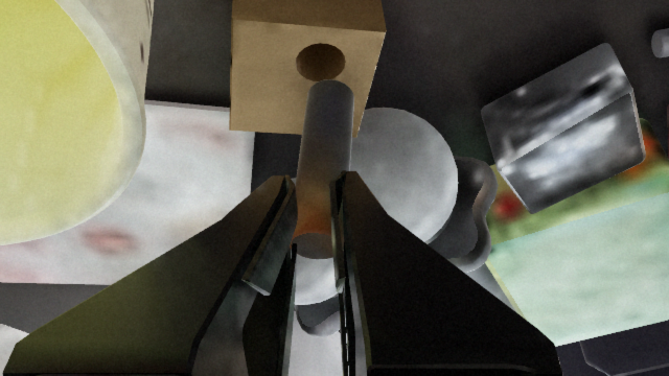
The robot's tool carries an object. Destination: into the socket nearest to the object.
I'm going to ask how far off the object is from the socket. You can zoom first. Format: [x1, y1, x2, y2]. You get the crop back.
[170, 0, 460, 290]
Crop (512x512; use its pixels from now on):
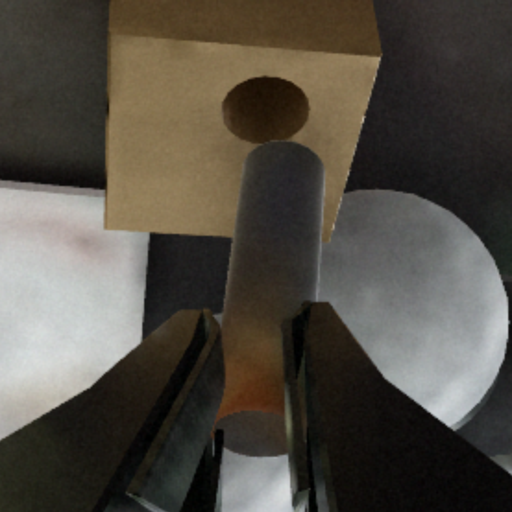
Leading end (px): (283, 169)
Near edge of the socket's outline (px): (262, 76)
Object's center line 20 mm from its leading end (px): (274, 267)
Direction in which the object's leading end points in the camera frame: [0.07, -0.80, 0.60]
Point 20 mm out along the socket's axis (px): (272, 204)
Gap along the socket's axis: 10 mm
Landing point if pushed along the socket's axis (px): (280, 126)
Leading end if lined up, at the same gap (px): (268, 154)
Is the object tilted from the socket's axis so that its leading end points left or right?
Right
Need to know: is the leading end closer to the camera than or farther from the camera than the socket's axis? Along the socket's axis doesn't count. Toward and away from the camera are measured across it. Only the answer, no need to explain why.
Farther
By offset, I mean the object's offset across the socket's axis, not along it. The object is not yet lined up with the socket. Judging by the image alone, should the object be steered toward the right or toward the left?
Toward the left
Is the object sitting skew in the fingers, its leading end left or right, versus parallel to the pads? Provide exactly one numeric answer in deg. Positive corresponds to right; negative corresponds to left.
3
